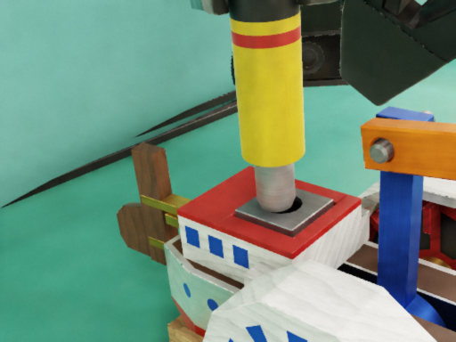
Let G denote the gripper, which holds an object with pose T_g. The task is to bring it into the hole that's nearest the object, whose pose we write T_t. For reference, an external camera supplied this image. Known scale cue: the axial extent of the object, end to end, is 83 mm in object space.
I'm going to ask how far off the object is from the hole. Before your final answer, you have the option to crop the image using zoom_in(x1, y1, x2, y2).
zoom_in(170, 50, 360, 240)
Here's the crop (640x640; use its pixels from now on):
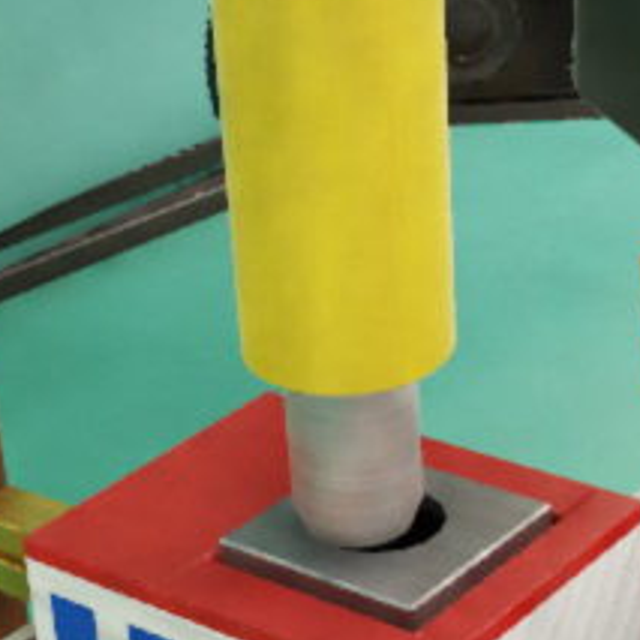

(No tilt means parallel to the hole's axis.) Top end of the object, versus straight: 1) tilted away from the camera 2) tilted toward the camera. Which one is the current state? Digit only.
2

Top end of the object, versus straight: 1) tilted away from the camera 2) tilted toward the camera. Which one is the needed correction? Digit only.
1

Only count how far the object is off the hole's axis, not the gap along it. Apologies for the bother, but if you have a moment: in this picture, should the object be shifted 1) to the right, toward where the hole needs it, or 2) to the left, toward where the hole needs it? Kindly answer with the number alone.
1

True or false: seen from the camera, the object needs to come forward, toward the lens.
False
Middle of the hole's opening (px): (378, 518)
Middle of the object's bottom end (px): (358, 518)
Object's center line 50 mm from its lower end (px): (331, 79)
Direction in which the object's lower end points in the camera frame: [0.09, 0.87, 0.48]
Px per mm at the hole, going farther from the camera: 4.5
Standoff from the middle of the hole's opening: 1.3 mm
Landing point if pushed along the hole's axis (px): (359, 529)
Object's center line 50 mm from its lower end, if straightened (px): (332, 72)
